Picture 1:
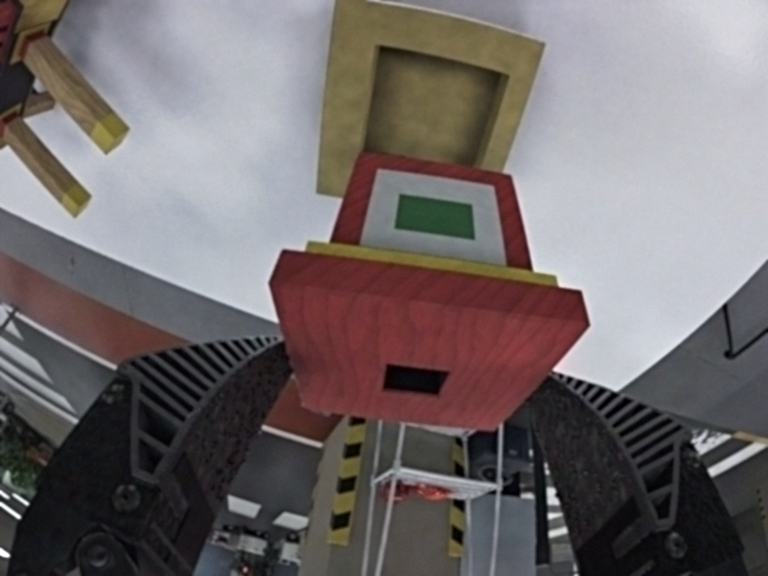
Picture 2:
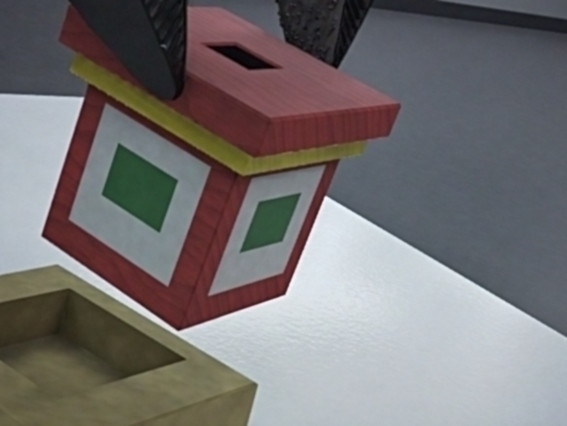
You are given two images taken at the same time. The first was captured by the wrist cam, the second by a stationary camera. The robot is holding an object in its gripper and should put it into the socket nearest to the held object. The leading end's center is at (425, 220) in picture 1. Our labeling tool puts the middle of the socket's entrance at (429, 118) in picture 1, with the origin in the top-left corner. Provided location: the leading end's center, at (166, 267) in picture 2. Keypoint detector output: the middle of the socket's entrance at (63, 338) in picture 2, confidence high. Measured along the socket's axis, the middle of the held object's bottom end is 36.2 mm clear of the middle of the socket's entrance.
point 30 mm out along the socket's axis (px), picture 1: (428, 143)
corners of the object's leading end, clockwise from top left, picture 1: (358, 151), (512, 174), (476, 275), (355, 258)
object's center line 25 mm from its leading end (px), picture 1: (422, 267)
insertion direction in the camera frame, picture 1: [0.12, -0.69, 0.72]
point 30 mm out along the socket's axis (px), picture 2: (82, 250)
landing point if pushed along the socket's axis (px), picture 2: (140, 375)
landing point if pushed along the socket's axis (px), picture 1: (427, 178)

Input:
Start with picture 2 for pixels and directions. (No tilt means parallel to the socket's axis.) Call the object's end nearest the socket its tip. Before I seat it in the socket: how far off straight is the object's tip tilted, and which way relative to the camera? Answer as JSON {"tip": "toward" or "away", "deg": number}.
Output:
{"tip": "away", "deg": 4}

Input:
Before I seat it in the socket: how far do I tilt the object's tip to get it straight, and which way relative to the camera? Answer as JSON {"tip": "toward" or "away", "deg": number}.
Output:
{"tip": "toward", "deg": 4}

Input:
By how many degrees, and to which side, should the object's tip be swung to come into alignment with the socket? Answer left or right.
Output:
6 degrees, right

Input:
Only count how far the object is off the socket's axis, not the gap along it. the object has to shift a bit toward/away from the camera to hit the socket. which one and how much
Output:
away, 14.7 mm

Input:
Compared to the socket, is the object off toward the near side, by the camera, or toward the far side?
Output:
Toward the near side, 14.7 mm.

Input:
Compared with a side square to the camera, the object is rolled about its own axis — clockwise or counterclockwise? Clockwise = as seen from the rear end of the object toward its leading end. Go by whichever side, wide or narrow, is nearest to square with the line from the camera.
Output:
clockwise

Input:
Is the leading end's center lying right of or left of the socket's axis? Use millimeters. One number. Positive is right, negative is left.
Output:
25.5

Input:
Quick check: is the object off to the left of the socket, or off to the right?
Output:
It's off to the right.

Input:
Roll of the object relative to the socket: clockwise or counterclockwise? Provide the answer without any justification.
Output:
counterclockwise

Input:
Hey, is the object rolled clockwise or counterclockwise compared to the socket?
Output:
counterclockwise
